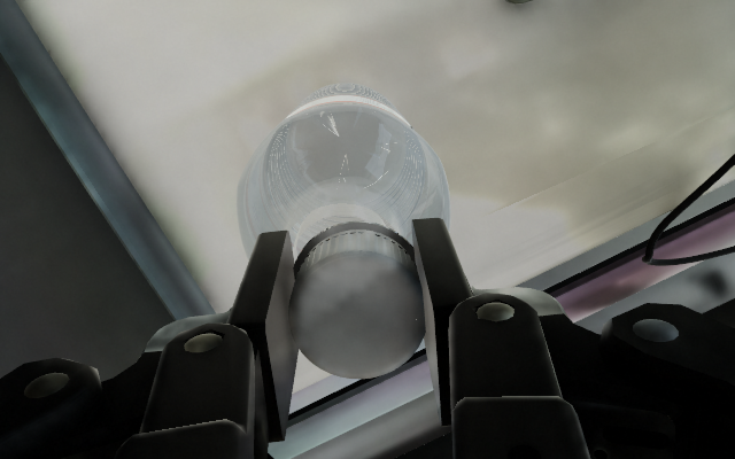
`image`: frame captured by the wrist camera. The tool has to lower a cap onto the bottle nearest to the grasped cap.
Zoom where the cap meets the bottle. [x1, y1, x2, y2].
[230, 160, 440, 370]
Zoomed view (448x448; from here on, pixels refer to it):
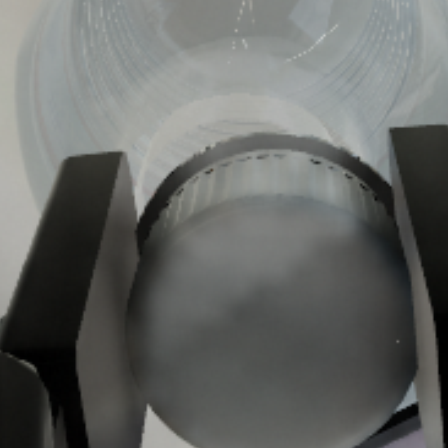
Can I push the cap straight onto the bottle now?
Not yet. Move the cap 3.3 mm left and 1.9 mm toward the camera. Then push it straight on.
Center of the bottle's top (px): [241, 225]
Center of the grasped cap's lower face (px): [274, 267]
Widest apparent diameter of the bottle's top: 221 px
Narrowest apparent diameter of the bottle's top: 208 px
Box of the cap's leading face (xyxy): [131, 130, 416, 395]
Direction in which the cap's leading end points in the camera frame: [-0.01, -0.29, 0.96]
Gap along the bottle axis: 6.9 mm
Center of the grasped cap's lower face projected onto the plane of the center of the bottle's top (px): [273, 243]
